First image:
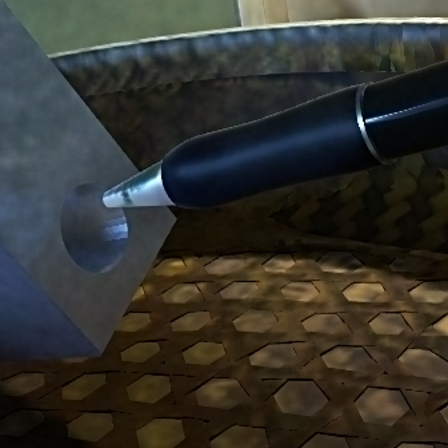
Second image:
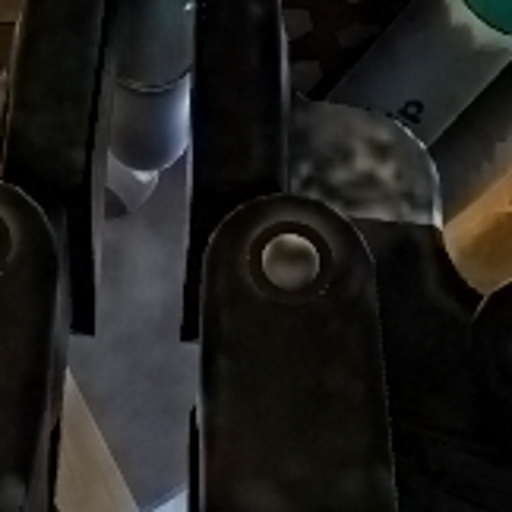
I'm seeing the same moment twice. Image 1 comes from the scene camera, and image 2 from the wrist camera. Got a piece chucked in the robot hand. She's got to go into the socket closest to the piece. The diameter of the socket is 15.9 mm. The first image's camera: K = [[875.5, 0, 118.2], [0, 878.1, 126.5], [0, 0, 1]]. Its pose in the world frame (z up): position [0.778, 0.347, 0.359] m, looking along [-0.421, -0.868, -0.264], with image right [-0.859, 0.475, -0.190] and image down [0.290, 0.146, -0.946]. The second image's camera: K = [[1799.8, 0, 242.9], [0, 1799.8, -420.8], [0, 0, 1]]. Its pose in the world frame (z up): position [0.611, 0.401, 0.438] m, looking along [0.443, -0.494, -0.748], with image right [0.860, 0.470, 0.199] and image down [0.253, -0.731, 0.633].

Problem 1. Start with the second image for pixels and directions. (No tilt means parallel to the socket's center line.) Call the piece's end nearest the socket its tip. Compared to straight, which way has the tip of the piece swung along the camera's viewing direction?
Away from the camera
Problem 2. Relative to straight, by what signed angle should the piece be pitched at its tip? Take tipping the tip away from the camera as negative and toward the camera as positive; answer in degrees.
+3°
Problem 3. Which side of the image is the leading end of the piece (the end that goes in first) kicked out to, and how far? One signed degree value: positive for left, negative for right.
-5°
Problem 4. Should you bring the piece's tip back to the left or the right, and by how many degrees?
The left, 5°
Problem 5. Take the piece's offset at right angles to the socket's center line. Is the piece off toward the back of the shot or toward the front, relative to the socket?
Toward the front
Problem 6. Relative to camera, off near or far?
Near
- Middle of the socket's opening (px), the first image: [95, 227]
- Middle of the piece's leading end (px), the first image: [108, 199]
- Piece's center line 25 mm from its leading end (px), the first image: [233, 164]
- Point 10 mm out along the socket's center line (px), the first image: [134, 219]
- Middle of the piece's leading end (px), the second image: [144, 172]
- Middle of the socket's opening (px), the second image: [101, 160]
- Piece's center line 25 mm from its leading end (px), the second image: [146, 109]
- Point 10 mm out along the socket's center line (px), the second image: [109, 135]
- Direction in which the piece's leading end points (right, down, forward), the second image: [-0.06, 0.57, 0.82]
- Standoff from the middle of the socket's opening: 0.010 m
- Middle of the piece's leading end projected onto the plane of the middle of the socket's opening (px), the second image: [135, 195]
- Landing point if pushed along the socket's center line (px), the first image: [69, 208]
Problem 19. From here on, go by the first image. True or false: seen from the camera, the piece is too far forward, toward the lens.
True
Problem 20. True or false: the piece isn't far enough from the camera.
True
